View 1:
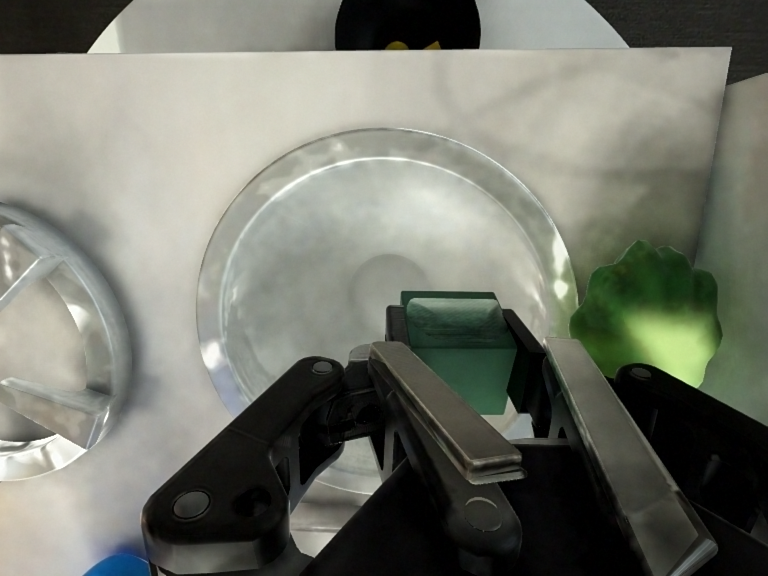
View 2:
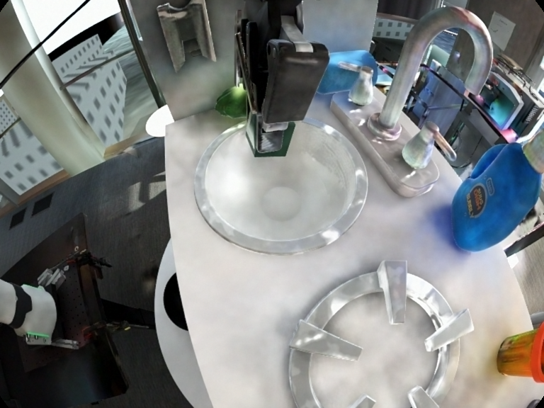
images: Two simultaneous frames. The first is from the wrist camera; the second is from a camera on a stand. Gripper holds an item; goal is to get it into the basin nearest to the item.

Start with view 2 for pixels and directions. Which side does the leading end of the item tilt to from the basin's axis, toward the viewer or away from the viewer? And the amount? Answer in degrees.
10° toward

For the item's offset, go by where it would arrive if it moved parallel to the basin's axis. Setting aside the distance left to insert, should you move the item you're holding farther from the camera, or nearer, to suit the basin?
Nearer

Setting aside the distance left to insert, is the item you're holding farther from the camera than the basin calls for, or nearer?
Farther
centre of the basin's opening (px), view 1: (381, 330)
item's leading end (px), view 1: (443, 322)
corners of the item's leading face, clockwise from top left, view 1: (400, 289), (494, 290), (483, 353), (396, 352)
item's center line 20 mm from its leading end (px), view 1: (451, 353)
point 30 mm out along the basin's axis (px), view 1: (376, 357)
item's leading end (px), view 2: (264, 145)
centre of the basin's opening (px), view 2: (280, 167)
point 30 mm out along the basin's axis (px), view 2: (280, 144)
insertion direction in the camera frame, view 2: [0.04, 0.51, 0.86]
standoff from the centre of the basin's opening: 7.2 mm
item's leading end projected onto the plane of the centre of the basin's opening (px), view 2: (265, 150)
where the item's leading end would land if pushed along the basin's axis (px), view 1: (442, 317)

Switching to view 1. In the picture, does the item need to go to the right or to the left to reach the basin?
It needs to go to the left.

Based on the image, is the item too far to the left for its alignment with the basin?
No
